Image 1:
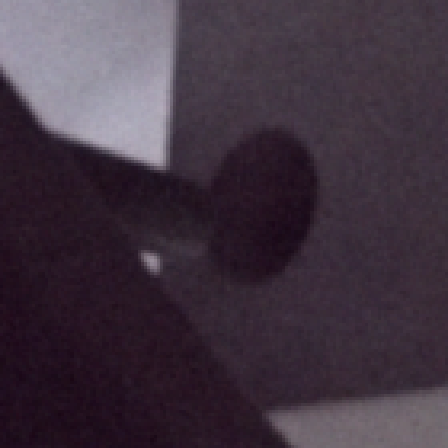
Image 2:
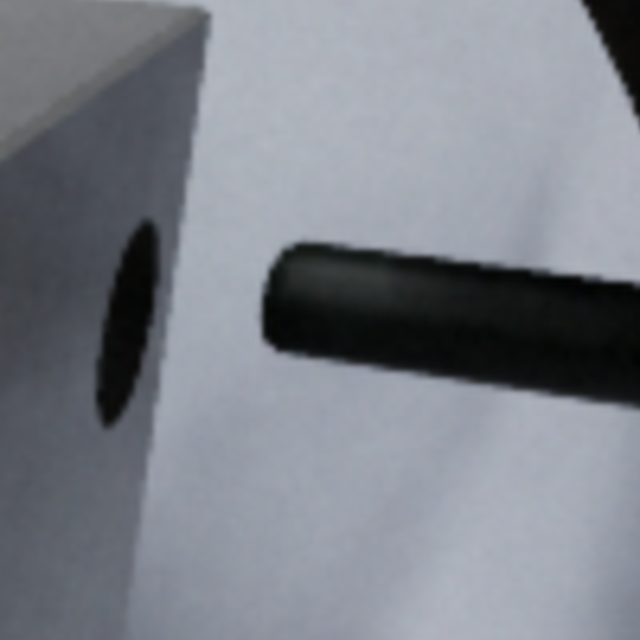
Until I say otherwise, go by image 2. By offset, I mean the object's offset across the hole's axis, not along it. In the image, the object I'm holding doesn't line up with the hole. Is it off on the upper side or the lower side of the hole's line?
upper

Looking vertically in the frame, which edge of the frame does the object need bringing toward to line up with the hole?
The bottom edge

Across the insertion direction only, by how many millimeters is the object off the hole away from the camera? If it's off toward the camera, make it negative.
-1.5 mm

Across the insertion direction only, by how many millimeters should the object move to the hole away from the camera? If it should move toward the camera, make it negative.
+1.5 mm

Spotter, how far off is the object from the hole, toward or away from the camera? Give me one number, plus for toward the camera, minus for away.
+1.5 mm
